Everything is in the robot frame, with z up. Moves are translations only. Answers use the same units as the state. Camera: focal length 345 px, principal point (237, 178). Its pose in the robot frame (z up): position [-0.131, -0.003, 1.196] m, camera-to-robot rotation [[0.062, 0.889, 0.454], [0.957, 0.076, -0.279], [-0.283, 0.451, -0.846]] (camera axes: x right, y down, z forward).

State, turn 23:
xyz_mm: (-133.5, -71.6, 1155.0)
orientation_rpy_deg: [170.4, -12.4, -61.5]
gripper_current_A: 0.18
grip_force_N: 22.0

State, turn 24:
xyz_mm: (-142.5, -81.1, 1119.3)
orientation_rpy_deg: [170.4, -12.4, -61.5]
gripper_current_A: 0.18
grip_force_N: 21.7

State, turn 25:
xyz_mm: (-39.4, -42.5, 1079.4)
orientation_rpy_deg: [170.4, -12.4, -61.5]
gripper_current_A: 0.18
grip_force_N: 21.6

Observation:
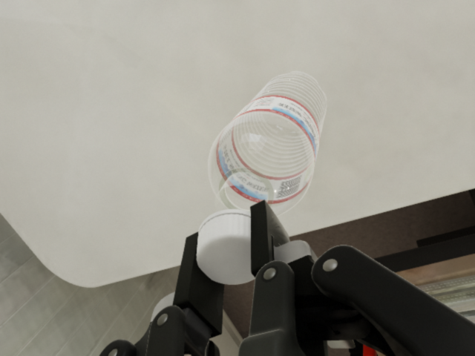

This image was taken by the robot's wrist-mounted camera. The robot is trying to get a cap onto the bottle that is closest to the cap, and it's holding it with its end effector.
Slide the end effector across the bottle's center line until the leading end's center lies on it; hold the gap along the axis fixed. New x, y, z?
(-36.6, -47.7, 1079.4)
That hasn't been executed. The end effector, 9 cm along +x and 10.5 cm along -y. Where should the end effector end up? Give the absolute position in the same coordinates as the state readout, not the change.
(50.6, -147.5, 1079.4)
